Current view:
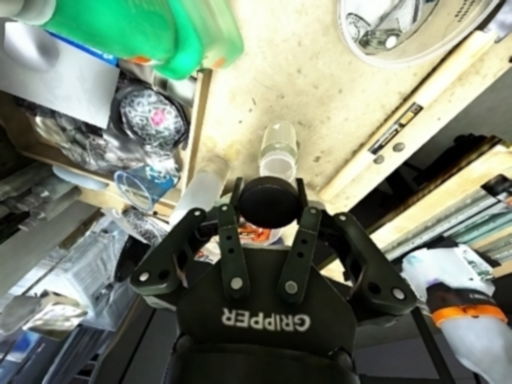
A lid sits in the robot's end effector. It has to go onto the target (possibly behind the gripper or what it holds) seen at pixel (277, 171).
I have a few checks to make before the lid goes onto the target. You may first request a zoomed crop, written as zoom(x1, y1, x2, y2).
zoom(200, 120, 320, 240)
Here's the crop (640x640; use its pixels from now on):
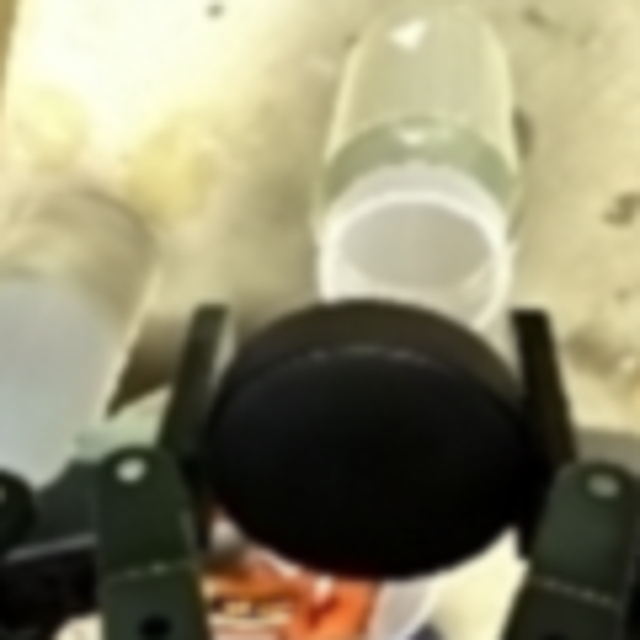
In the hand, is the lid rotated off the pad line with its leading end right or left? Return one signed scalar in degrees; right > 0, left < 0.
1
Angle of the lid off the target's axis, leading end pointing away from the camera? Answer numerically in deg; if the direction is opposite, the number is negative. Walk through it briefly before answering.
If it were straight, the lid would be seen about 42° from end-on
It's seen about 42° from end-on
Its back end leans 42 - 42 = 0°
So: 0
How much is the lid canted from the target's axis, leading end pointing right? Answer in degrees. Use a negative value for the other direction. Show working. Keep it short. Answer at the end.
Leading end at (368, 427)
10 mm back along its center line: (364, 471)
If it were straight, that would be at (364, 471)
The difference has a component of 0.7 px right
At about 6.62 px/mm, that's 0.7 / 6.62 = 0.1 mm
Its back end leans asin(0.1 / 10) = 1° that way, so its leading end points left
So: -1
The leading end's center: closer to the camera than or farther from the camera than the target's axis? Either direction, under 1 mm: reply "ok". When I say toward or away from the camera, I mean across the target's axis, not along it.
Closer
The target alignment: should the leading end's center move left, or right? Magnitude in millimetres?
Right, 5.6 mm
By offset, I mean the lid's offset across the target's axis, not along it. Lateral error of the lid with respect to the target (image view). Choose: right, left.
Left
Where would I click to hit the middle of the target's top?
(412, 275)
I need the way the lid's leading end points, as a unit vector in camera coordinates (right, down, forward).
[0.11, -0.63, 0.77]
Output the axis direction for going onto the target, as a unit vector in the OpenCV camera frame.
[0.12, -0.64, 0.76]
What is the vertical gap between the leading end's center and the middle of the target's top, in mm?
60.4 mm
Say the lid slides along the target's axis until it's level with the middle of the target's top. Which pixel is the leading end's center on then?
(389, 230)
